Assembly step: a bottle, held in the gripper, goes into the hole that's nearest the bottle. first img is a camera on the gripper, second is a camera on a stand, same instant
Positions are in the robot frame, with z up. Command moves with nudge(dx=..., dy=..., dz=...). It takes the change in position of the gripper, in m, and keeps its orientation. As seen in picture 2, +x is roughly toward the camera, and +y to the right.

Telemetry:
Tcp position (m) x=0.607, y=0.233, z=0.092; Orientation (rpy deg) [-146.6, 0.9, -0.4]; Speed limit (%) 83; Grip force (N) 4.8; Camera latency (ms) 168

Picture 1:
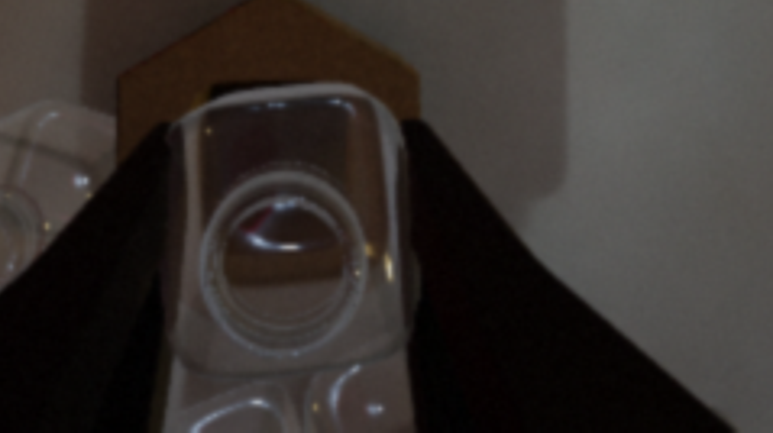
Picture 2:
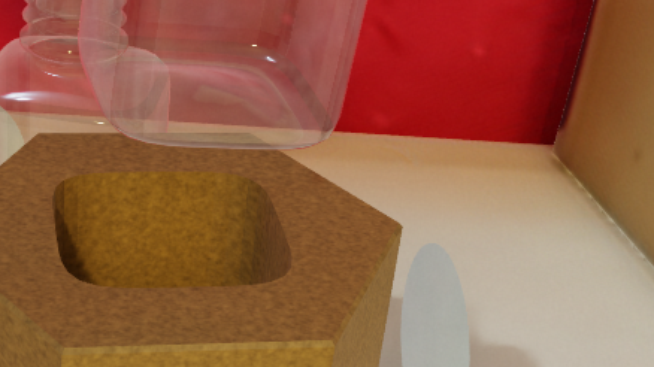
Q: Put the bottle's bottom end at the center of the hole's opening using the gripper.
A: nudge(dx=-0.005, dy=-0.002, dz=-0.020)
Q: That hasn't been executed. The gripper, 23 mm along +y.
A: nudge(dx=0.000, dy=0.023, dz=0.000)
